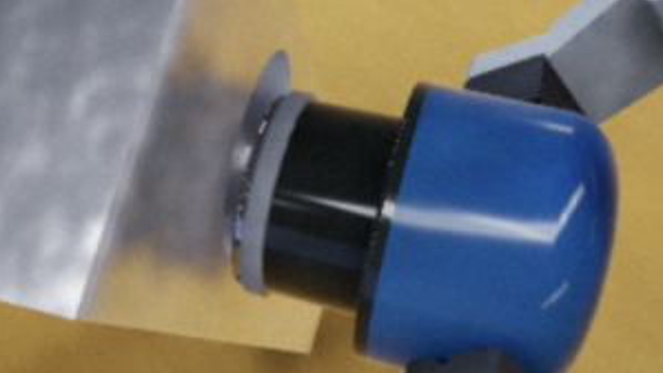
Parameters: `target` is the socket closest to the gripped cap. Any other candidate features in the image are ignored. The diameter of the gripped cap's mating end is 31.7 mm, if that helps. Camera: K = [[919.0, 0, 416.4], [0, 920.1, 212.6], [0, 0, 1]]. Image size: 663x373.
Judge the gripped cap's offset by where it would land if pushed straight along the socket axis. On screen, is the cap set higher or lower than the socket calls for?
lower
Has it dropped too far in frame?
Yes
